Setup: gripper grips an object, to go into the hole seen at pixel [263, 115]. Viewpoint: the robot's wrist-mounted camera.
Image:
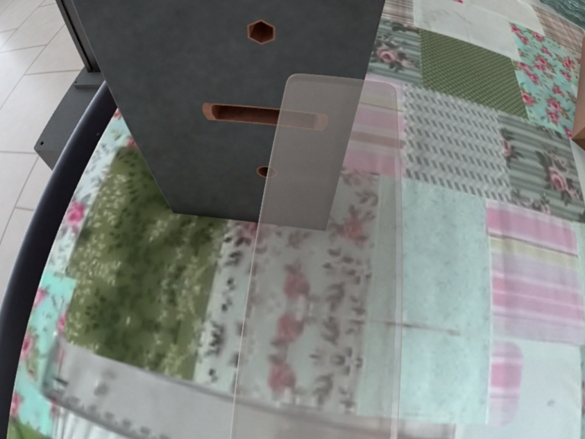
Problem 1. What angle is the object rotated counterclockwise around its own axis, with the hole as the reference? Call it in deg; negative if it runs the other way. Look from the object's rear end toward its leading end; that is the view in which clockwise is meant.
3
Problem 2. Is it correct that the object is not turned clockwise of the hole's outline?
Yes
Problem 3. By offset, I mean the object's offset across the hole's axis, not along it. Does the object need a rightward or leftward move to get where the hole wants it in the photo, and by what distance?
Leftward, 20.5 mm
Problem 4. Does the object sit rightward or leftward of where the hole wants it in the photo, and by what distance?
Rightward, 20.5 mm
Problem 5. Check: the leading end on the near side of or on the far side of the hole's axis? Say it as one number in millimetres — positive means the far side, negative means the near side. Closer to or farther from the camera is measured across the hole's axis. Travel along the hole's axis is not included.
-21.6
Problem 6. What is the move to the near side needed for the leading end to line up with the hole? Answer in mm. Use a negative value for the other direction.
-21.6
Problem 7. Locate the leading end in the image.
[342, 79]
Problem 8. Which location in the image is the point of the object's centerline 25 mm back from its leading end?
[337, 149]
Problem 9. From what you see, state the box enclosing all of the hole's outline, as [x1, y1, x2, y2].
[211, 105, 318, 127]
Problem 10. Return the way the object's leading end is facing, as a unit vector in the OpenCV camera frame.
[0.08, -0.94, 0.34]
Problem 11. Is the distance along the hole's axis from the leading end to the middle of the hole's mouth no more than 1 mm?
yes
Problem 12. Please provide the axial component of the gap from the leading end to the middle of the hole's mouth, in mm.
0.4
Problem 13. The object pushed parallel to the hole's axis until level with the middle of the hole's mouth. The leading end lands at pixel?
[342, 78]
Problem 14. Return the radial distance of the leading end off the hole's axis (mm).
29.8
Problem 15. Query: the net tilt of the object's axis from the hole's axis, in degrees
1
